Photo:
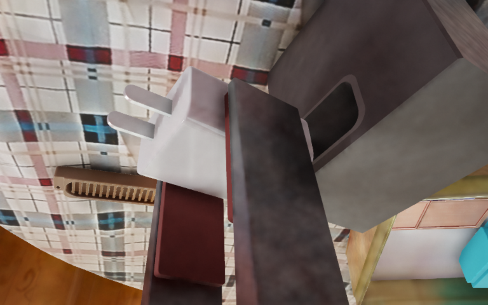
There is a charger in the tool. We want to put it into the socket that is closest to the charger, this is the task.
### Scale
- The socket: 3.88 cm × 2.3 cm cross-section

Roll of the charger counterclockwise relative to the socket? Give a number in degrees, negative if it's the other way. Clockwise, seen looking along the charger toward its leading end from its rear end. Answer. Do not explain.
-1.1
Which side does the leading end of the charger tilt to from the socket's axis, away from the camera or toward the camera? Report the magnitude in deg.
Away, 5.8 degrees
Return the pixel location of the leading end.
(276, 165)
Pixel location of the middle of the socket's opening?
(318, 129)
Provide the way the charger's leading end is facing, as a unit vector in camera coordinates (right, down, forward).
[0.82, 0.31, 0.49]
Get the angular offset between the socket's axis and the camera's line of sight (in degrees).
57.3 degrees
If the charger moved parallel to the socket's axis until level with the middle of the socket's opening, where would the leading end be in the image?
(302, 174)
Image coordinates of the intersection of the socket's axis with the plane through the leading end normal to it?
(293, 118)
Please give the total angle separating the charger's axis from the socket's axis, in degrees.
5.8 degrees
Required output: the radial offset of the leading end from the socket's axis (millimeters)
18.4 mm
